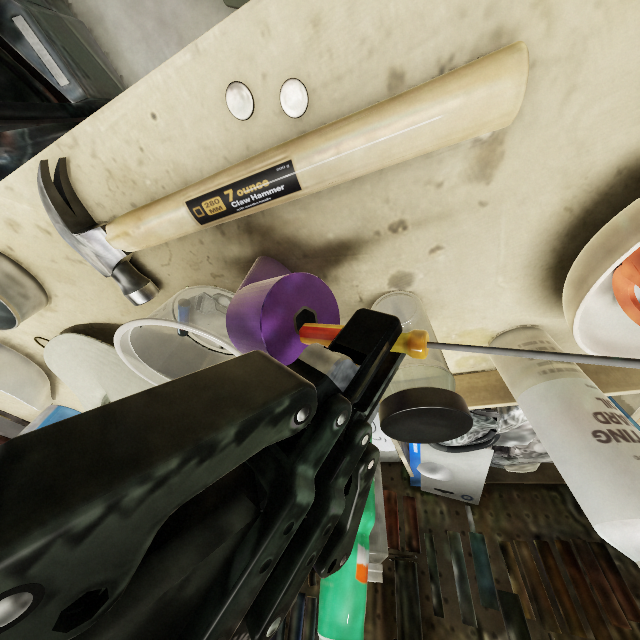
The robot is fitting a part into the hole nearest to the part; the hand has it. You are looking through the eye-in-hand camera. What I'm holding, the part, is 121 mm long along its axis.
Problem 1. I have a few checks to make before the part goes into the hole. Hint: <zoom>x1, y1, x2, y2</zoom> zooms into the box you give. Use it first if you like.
<zoom>260, 270, 360, 370</zoom>
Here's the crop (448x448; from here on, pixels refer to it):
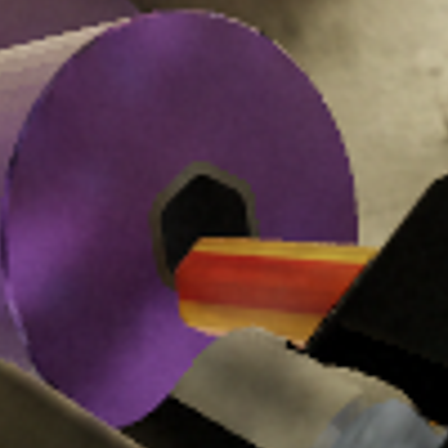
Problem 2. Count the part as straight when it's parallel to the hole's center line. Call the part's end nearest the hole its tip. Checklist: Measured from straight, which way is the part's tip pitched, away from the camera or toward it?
The tip is pitched 14° toward the camera.
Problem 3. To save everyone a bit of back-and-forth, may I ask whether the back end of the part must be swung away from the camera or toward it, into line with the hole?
Toward
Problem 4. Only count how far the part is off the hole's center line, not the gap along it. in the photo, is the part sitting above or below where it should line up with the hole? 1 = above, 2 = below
2
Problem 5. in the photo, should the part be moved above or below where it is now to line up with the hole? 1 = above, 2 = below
1
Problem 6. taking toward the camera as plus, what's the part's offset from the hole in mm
+2 mm
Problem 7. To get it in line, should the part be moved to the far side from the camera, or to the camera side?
To the far side from the camera, 2 mm.
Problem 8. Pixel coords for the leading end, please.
x=201, y=285
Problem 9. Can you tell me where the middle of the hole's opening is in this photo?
x=207, y=232
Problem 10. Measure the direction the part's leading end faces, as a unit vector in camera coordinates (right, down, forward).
[-0.81, -0.04, 0.58]
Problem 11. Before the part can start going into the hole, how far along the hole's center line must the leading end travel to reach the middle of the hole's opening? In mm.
2 mm
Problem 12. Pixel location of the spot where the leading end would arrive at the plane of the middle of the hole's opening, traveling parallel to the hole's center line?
x=192, y=284
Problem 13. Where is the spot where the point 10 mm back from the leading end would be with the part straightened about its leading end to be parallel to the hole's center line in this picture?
x=254, y=290
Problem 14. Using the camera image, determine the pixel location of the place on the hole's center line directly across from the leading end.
x=216, y=232
